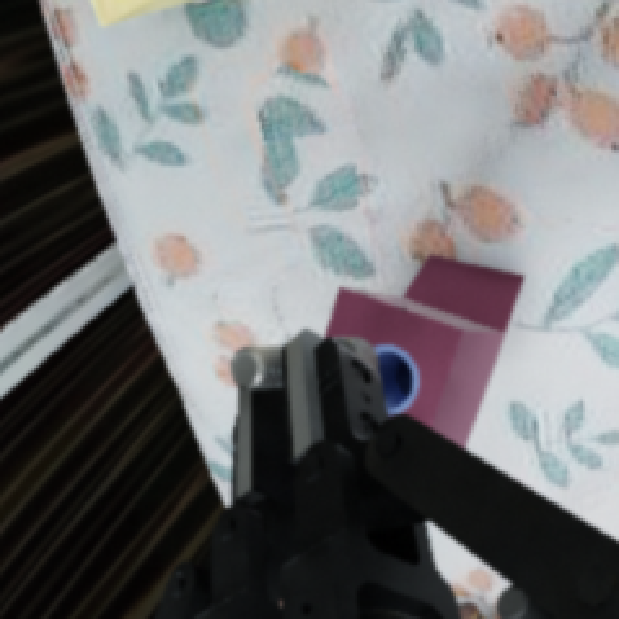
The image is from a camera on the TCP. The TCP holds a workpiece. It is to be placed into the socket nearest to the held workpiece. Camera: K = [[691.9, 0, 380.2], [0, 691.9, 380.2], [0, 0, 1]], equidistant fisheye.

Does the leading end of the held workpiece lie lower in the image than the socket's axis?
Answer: No

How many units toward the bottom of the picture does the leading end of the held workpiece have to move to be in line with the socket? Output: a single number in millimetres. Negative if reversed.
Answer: 5.1

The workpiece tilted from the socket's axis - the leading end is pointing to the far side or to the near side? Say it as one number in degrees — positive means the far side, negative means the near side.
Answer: -5

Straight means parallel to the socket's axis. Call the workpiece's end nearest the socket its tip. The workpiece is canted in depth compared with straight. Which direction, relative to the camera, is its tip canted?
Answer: Toward the camera

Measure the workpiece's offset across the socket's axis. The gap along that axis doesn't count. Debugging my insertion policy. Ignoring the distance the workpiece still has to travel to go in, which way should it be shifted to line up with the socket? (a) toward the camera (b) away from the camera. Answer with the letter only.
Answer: a

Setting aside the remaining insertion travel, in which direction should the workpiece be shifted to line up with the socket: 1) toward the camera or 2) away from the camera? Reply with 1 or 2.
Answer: 1

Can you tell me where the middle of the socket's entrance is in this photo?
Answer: x=385, y=380

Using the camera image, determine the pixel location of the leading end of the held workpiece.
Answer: x=356, y=365

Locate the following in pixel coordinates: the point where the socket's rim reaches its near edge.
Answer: x=412, y=377

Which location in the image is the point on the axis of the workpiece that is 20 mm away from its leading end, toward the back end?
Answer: x=317, y=366

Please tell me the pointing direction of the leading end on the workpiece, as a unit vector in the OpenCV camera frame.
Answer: [0.48, -0.03, 0.88]

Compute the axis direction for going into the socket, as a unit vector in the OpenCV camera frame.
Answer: [0.40, -0.05, 0.92]

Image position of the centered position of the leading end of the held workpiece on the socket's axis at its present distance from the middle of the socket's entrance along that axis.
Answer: x=364, y=383

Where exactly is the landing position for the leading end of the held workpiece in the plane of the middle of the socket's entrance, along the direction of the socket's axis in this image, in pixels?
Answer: x=377, y=364

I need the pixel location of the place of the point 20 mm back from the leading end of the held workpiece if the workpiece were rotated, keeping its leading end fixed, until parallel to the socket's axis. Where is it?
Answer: x=322, y=367
